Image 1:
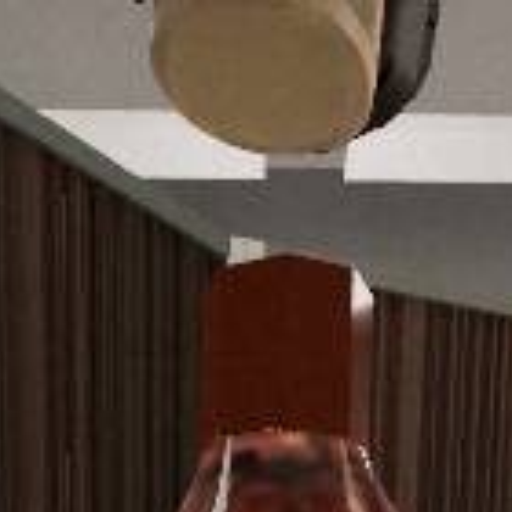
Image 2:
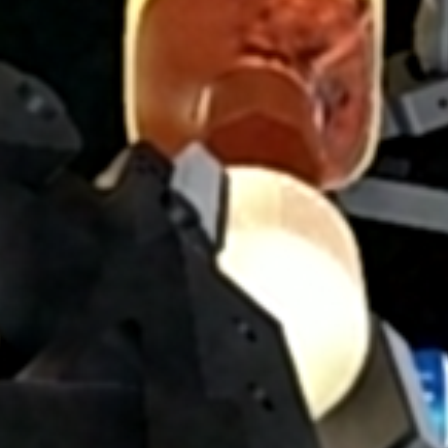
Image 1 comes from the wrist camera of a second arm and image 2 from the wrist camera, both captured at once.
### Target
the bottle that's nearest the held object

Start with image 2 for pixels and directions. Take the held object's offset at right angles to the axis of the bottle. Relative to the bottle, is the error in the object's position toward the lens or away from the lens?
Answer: Away from the lens
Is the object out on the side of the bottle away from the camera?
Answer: Yes
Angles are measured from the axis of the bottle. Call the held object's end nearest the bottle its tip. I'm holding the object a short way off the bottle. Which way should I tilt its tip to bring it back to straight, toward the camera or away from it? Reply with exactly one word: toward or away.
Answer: toward
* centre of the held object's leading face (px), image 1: (262, 90)
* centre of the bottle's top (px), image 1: (287, 296)
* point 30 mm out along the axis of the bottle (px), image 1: (291, 62)
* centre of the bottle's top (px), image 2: (256, 170)
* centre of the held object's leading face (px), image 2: (255, 263)
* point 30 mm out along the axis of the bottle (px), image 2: (258, 249)
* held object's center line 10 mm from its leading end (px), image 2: (254, 288)
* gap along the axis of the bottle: 26.7 mm
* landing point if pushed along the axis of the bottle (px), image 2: (254, 191)
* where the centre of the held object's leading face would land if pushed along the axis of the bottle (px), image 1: (259, 297)
